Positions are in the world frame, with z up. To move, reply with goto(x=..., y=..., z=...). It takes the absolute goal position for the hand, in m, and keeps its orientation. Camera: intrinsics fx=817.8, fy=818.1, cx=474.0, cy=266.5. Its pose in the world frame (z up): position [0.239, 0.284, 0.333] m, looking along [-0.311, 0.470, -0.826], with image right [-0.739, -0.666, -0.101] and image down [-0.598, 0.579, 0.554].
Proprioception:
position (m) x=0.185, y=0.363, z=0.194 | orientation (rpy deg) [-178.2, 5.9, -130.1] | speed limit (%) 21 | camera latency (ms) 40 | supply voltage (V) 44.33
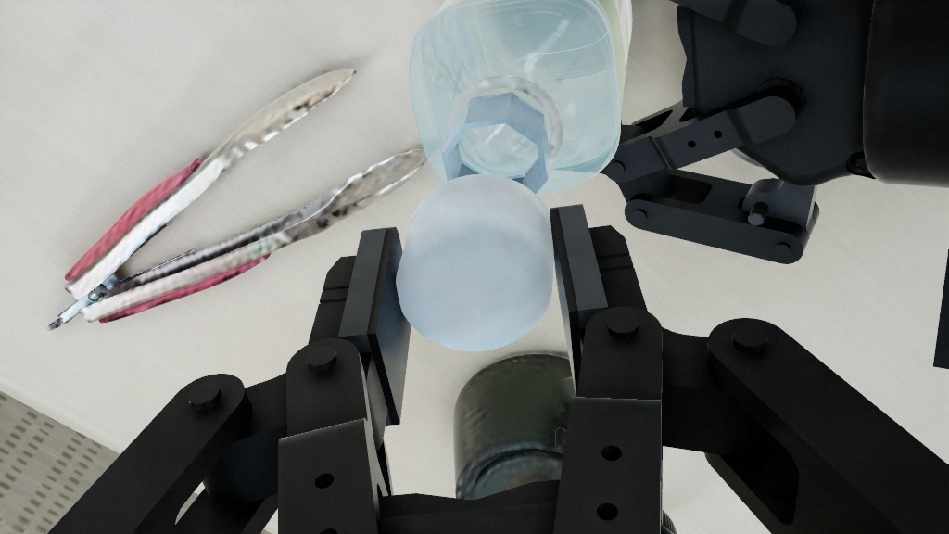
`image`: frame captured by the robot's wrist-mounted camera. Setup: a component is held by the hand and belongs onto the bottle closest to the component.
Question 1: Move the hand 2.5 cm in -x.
goto(x=0.160, y=0.363, z=0.194)
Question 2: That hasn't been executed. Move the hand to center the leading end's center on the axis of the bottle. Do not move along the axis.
goto(x=0.185, y=0.363, z=0.194)
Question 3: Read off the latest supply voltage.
44.33 V
